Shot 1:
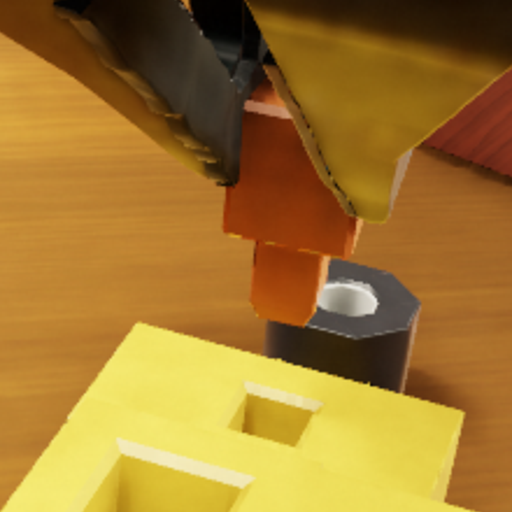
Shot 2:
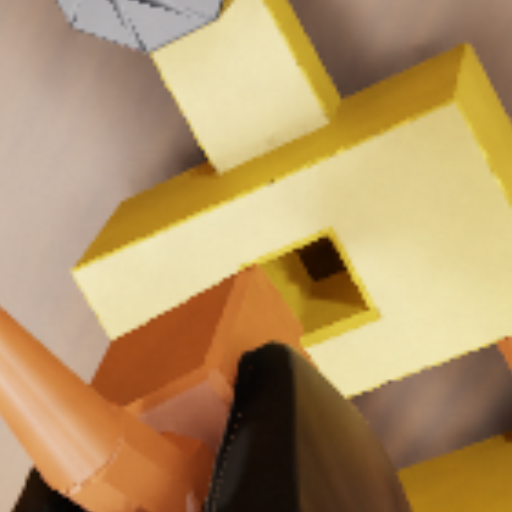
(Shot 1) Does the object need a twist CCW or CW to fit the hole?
It needs a 5° twist CW.
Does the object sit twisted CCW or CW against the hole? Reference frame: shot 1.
It sits twisted 5° CCW.
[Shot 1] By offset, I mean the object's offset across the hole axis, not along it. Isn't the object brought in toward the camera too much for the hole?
No
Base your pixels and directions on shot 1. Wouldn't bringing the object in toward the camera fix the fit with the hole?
Yes
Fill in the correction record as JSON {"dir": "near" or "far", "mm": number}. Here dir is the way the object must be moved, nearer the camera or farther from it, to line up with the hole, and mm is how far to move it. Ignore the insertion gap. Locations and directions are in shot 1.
{"dir": "near", "mm": 5.6}
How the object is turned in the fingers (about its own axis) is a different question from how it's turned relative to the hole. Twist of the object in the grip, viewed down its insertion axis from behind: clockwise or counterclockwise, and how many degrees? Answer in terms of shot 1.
Counterclockwise 7°
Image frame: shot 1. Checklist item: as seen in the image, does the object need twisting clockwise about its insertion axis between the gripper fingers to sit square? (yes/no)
Yes
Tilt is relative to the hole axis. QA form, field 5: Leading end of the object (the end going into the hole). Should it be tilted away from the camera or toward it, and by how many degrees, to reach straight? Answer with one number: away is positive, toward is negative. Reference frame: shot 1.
-3°
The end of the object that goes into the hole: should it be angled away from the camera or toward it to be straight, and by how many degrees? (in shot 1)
Toward the camera, 3°
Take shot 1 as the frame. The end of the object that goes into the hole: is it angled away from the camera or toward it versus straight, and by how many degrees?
Away from the camera, 3°
